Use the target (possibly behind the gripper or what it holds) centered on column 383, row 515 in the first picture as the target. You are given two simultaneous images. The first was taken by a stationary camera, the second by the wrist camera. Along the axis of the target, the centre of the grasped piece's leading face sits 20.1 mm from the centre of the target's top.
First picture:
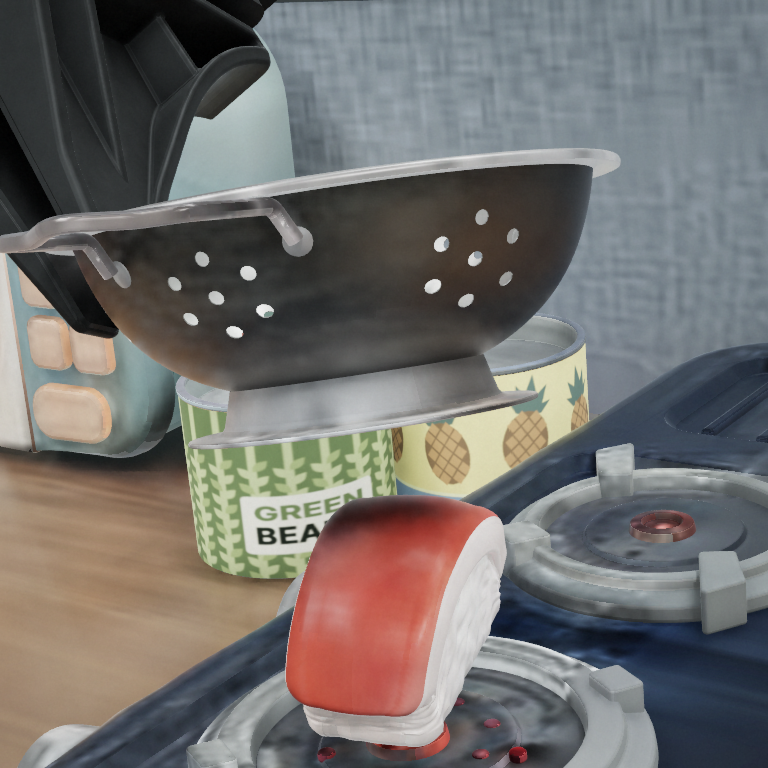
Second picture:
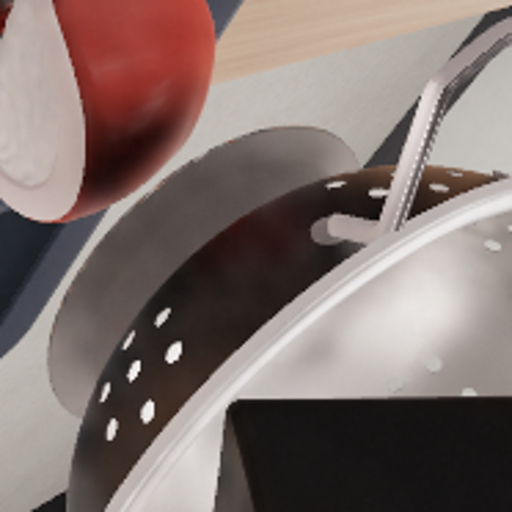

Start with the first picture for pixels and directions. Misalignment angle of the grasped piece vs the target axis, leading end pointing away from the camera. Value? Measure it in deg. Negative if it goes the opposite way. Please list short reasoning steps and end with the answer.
If it were straight, the grasped piece would be seen about 71° from end-on
It's seen about 87° from end-on
Its tail end leans 87 - 71 = 16° away from the camera, so its leading end points towards the camera
Answer: -16

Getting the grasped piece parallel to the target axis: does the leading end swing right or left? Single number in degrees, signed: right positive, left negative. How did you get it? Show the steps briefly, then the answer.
Leading end at (364, 423)
30 mm back along its center line: (338, 250)
If it were straight, that would be at (346, 253)
The difference has a component of 8.3 px left
At about 5.92 px/mm, that's 8.3 / 5.92 = 1.4 mm
Its tail end leans asin(1.4 / 30) = 3° that way, so its leading end points right
Answer: -3

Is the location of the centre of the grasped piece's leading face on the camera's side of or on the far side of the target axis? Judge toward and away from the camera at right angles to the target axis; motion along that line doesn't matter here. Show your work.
The first picture: leading end at (364, 423), target at (383, 515)
The second picture: leading end at (212, 279), target at (141, 163)
Let g be the gap along the axis, d the offset away from the first picture's camera, and s the offset to the right in the first picture
s ≈ -1.7 mm
In the first picture it looks 16.0 mm out along the axis: 0.93 g + 0.38 d = 16.0
In the second picture it looks 21.1 mm out along the axis: 0.94 g - 0.34 d + 0.08 s = 21.1
Solving: g = 20.1 mm, d = -7.0 mm
Answer: camera's side
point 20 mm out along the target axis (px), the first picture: (372, 409)
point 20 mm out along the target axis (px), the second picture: (220, 257)
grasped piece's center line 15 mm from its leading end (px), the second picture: (270, 348)
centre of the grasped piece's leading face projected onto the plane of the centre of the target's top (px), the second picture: (135, 185)
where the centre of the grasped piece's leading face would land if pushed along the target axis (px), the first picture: (375, 531)
